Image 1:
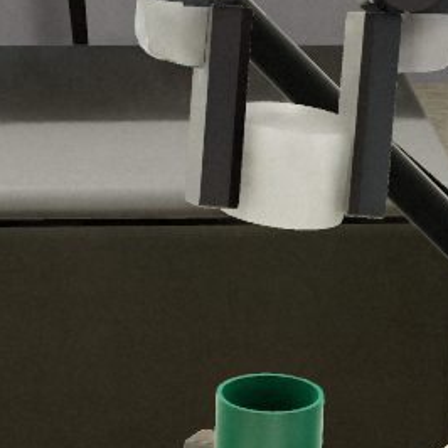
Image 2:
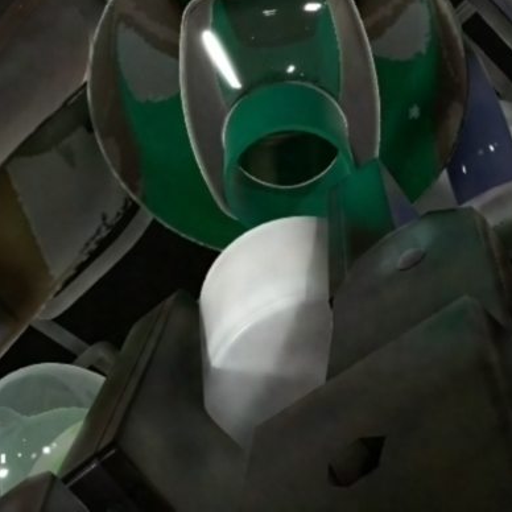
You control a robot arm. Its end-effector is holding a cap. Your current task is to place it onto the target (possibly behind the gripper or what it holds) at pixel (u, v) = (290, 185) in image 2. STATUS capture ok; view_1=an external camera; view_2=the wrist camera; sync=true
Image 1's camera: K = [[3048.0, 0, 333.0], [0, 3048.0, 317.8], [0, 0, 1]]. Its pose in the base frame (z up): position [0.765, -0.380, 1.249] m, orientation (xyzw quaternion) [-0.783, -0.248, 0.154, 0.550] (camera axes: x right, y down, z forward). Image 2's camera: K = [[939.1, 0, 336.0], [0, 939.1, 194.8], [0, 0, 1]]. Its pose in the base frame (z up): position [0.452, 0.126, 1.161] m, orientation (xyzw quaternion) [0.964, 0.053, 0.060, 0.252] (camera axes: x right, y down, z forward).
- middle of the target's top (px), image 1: [270, 392]
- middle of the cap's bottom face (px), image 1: [279, 211]
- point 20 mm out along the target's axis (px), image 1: [272, 292]
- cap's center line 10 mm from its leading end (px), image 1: [287, 159]
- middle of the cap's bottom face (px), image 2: [299, 305]
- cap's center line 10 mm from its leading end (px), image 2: [309, 351]
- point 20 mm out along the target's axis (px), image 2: [297, 257]
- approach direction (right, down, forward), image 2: [-0.09, -0.49, 0.87]
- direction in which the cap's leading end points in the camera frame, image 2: [-0.15, -0.40, 0.91]
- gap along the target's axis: 34.8 mm
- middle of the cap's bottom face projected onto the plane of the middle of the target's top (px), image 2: [286, 167]
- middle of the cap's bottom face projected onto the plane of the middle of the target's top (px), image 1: [275, 387]
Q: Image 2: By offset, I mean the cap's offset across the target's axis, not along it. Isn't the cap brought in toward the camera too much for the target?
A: Yes
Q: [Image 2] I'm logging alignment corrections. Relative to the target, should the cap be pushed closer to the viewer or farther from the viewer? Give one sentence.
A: It should be pushed farther from the viewer.
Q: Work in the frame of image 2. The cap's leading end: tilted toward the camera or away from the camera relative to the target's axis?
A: away
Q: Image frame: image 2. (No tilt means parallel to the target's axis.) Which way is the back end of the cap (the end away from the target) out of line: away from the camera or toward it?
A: Toward it
